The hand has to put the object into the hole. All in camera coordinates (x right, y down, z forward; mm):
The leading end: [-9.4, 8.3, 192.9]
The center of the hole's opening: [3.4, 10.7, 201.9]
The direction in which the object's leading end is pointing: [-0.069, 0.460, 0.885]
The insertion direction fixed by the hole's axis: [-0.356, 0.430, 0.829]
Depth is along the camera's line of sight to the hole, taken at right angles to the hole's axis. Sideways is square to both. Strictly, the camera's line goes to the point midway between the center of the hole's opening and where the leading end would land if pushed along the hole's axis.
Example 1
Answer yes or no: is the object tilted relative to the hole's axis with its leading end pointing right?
Yes
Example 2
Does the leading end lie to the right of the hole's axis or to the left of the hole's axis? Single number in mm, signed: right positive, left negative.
-11.0
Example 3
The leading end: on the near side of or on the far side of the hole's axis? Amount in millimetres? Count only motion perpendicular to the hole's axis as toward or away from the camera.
10.7 mm to the near side
